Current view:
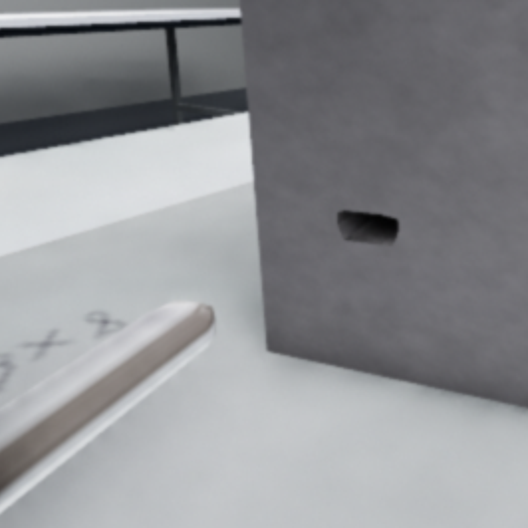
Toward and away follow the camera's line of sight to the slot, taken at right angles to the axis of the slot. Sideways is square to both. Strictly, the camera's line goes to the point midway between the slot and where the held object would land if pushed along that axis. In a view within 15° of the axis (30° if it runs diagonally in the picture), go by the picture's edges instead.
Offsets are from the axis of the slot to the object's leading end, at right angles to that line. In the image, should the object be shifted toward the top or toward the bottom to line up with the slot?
Toward the bottom
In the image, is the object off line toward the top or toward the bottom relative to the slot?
Toward the top
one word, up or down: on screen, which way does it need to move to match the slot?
down
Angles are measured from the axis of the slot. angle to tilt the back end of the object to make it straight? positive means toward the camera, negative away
+6°
